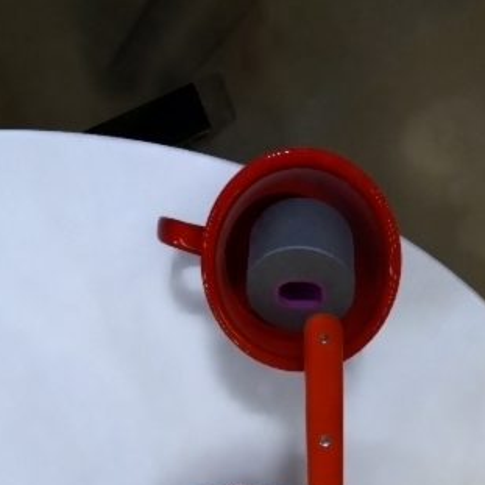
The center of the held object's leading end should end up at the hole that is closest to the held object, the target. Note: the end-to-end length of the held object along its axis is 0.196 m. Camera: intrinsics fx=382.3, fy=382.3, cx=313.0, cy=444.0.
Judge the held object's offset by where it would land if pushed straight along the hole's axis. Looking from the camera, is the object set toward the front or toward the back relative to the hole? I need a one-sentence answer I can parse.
It is set toward the back.

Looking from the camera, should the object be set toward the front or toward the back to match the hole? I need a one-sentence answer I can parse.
It should be set toward the front.
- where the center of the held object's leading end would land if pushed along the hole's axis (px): (323,298)
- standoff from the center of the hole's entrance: 12 mm
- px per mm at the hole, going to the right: 2.1
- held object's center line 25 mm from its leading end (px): (323,359)
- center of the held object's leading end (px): (323,317)
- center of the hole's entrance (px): (300,295)
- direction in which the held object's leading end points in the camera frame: [0.00, -0.91, 0.42]

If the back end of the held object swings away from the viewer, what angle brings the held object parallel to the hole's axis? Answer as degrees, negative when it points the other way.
0
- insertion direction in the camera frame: [0.01, -0.91, 0.41]
